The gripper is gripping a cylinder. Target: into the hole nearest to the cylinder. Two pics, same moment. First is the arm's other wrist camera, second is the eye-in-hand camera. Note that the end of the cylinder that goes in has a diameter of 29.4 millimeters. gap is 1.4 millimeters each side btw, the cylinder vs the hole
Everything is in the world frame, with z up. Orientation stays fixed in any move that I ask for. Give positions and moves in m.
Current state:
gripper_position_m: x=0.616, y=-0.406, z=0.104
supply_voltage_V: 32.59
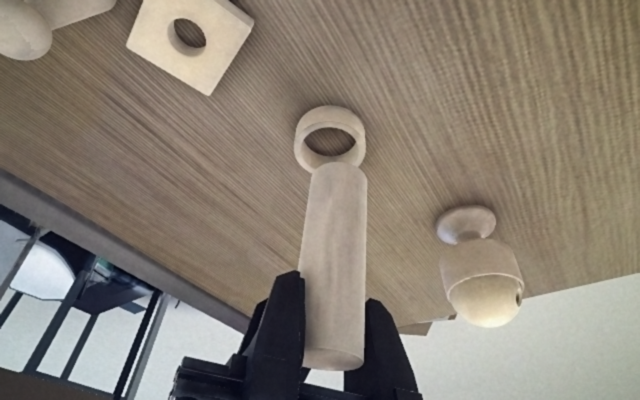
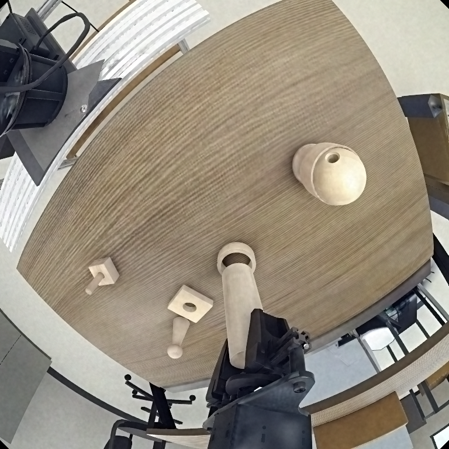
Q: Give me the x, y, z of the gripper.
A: x=0.616, y=-0.406, z=0.104
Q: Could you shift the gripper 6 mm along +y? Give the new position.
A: x=0.616, y=-0.400, z=0.104
